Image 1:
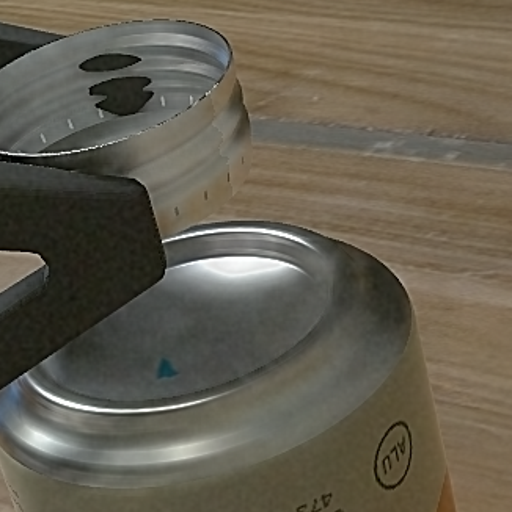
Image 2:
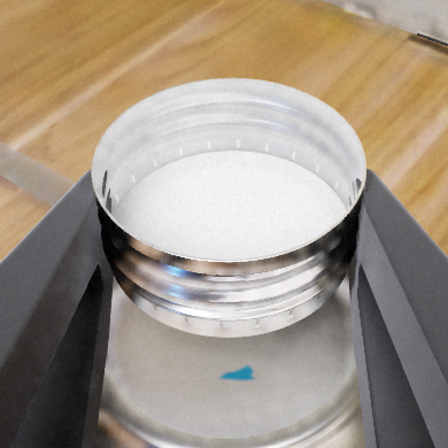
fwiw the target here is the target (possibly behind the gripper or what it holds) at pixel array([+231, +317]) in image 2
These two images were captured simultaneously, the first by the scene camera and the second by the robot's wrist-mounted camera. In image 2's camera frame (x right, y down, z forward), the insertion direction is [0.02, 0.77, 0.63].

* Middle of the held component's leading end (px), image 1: [127, 188]
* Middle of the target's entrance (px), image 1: [183, 308]
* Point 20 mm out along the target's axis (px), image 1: [149, 192]
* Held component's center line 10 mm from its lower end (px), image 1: [109, 127]
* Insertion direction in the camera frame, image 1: [0.23, 0.84, 0.49]
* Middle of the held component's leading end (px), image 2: [231, 241]
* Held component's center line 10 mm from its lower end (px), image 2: [230, 194]
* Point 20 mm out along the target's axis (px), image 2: [226, 237]
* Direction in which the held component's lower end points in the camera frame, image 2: [0.00, 0.78, 0.63]
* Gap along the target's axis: 21.8 mm
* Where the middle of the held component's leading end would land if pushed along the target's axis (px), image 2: [235, 330]
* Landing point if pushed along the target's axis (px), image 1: [165, 314]
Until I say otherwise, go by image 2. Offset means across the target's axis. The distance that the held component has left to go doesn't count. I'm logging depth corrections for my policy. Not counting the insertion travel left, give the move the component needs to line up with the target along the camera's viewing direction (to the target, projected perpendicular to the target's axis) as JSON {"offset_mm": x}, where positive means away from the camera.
{"offset_mm": 2.7}
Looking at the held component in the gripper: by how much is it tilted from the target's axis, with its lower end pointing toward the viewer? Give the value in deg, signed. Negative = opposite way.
0.2
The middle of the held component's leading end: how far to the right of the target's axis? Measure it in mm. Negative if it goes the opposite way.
0.6
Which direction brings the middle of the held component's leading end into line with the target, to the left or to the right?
Left
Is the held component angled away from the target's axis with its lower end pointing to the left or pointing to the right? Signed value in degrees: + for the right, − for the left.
-1.3
